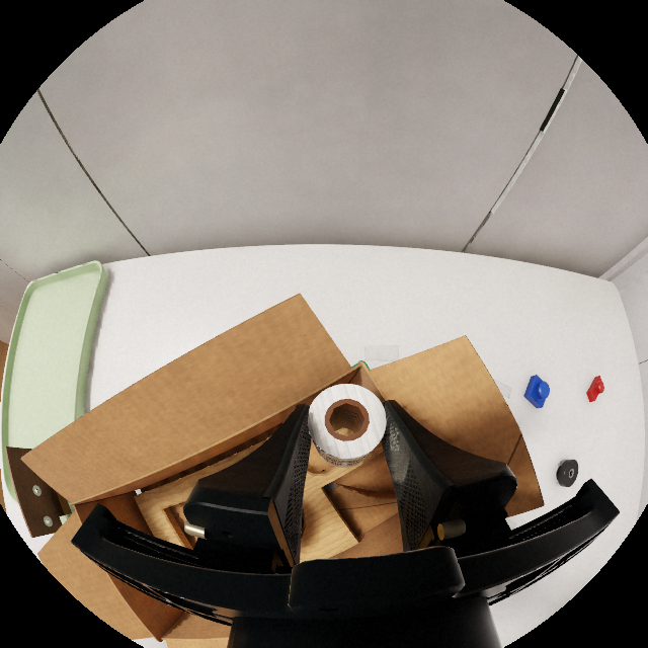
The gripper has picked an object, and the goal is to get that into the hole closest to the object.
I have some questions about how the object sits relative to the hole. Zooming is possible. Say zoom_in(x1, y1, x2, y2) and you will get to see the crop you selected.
zoom_in(260, 350, 430, 520)
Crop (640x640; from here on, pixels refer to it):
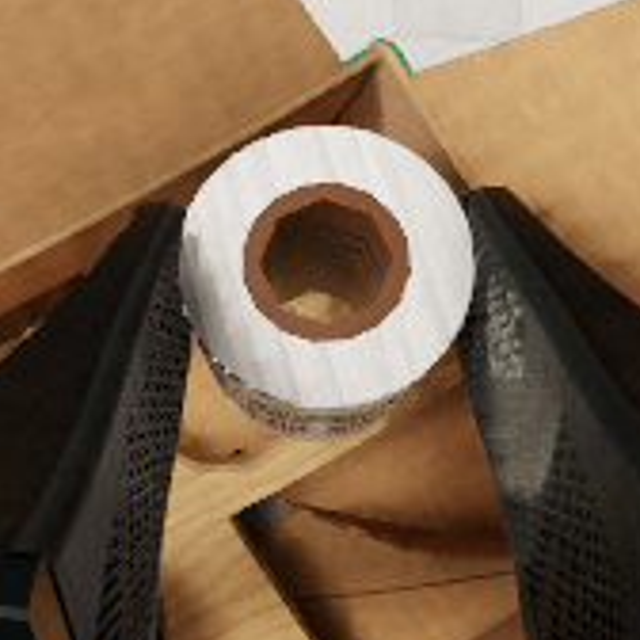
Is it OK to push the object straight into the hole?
No. Tilt the object's rear end 4° right and 16° down in the image, pivoting on its leading end. Move the object 14.8 mm left and 11.8 mm down in the image. Then push it straight in.
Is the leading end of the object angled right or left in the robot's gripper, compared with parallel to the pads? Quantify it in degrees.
0°
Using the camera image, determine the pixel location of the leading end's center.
[315, 336]
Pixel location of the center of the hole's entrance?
[221, 377]
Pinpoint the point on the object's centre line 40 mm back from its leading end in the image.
[324, 273]
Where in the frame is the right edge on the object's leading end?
[423, 330]
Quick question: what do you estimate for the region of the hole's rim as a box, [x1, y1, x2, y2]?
[124, 283, 319, 469]
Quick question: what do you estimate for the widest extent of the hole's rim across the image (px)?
197 px
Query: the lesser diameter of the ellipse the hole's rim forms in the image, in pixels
185 px
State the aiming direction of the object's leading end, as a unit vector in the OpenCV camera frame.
[0.05, 0.60, 0.80]
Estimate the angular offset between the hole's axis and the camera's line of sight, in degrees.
7°
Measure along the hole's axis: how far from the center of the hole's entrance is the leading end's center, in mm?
Unclear from nearly end-on: probably 37 to 58 mm. A look from the side would settle it.
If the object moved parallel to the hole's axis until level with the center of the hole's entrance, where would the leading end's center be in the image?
[296, 319]
